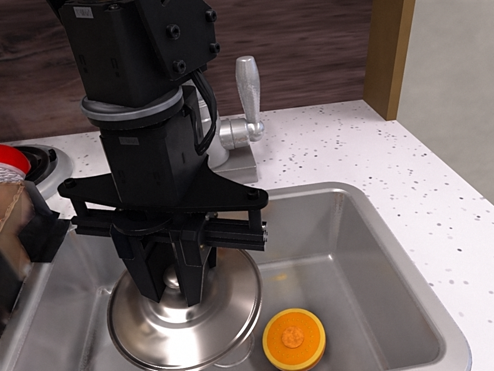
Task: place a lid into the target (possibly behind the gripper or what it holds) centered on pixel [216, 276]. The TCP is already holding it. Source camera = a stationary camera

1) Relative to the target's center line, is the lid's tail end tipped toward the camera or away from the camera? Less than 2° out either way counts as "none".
Toward
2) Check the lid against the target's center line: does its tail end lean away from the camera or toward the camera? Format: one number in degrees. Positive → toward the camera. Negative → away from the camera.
+8
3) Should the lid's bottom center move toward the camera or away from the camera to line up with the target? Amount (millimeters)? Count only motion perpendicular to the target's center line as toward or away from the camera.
Away, 18 mm
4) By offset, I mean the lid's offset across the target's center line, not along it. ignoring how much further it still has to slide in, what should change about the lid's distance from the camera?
make it farther
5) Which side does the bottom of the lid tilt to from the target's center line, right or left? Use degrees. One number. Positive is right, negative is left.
+4
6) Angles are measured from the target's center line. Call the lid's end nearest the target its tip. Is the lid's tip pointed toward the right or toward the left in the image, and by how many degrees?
Toward the right, 4°
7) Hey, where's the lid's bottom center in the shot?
(186, 296)
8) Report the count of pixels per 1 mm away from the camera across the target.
1.2
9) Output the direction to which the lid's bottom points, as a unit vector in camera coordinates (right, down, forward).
[0.10, 0.73, 0.67]
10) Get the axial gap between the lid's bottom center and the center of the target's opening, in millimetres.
9 mm
